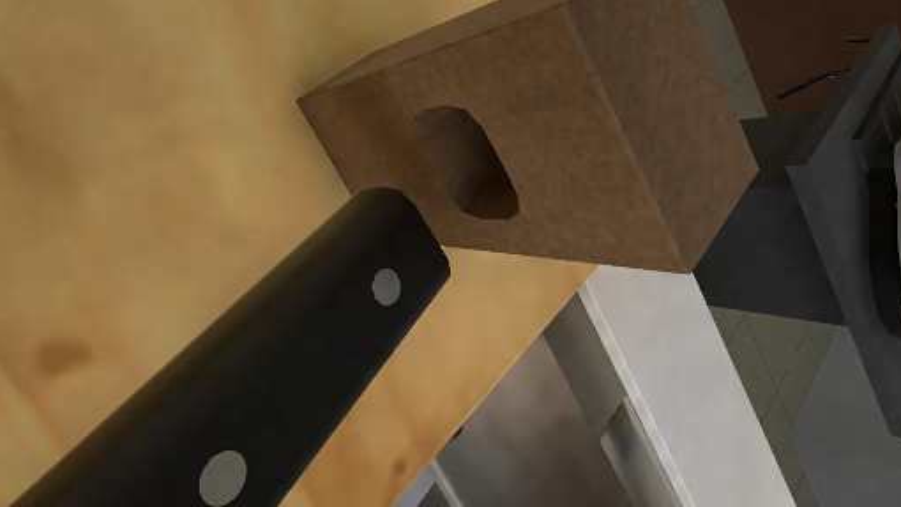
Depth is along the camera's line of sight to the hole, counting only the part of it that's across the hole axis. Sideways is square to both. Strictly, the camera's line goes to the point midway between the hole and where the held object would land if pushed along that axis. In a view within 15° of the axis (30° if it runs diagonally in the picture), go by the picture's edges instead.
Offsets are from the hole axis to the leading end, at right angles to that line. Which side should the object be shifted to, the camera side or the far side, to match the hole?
The camera side, 16.7 mm.

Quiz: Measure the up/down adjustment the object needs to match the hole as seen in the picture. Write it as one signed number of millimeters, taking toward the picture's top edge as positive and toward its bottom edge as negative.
+2.3 mm

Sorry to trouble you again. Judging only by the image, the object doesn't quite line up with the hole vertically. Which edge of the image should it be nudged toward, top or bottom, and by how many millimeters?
Top, 2.3 mm

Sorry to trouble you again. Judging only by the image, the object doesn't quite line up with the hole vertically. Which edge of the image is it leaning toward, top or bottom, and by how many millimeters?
Bottom, 2.3 mm

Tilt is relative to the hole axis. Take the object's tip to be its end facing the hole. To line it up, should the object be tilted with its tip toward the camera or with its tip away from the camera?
Tilt it 12° with its tip toward the camera.
